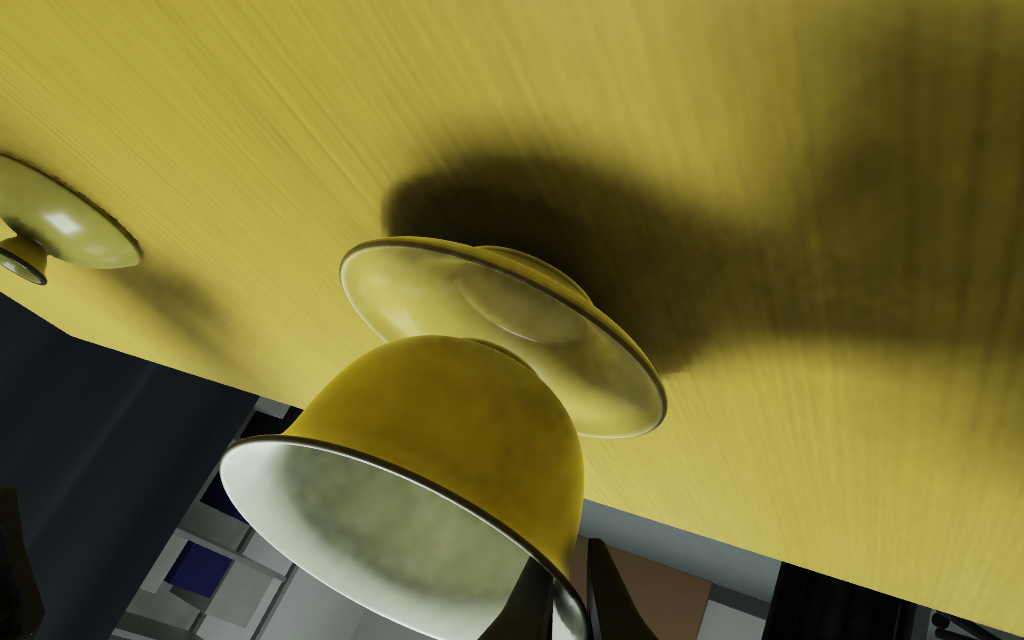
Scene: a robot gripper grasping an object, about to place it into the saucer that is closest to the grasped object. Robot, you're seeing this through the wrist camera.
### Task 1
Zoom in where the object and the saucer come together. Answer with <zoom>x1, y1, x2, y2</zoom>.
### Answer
<zoom>210, 90, 760, 640</zoom>
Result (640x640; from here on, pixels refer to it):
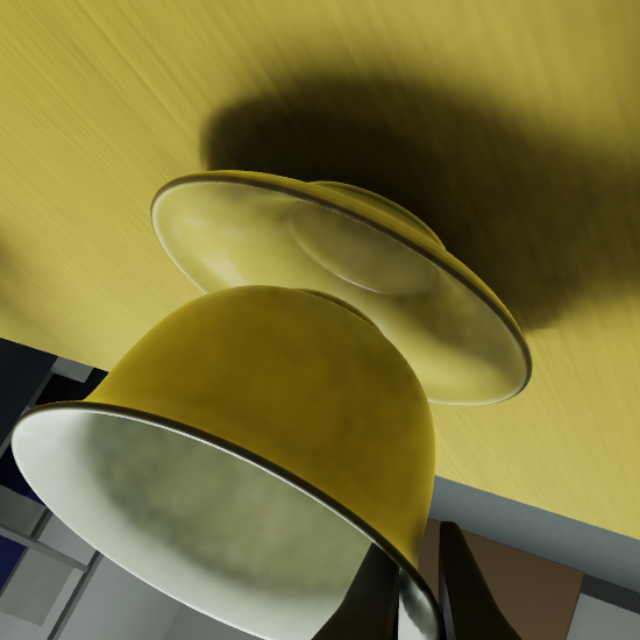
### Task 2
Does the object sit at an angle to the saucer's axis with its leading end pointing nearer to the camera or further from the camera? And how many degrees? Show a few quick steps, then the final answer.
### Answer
If it were straight, the object would be seen about 71° from end-on
It's seen about 57° from end-on
Its tail end leans 71 - 57 = 14° nearer to the camera, so its leading end points further from the camera
Final answer: Further, 14°
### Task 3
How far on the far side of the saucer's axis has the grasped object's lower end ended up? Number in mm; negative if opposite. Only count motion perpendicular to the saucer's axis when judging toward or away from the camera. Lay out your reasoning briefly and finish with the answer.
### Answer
Leading end at (324, 336), saucer at (332, 308)
Gap along the axis ≈ 5.6 mm
Pushed straight in, it lands at (334, 316)
Its miss has a component of 6.3 px further from the camera
Scale that way ≈ 1.46 px/mm
Offset = 6.3 / 1.46 = 4.3 mm
Final answer: 4.3
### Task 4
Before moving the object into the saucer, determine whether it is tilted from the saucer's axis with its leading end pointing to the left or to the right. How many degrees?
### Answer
0°
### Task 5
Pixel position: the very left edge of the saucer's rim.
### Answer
(156, 222)
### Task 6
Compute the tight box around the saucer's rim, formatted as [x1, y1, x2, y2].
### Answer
[156, 184, 519, 402]
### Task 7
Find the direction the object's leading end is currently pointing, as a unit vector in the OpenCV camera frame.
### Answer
[0.35, -0.70, 0.62]
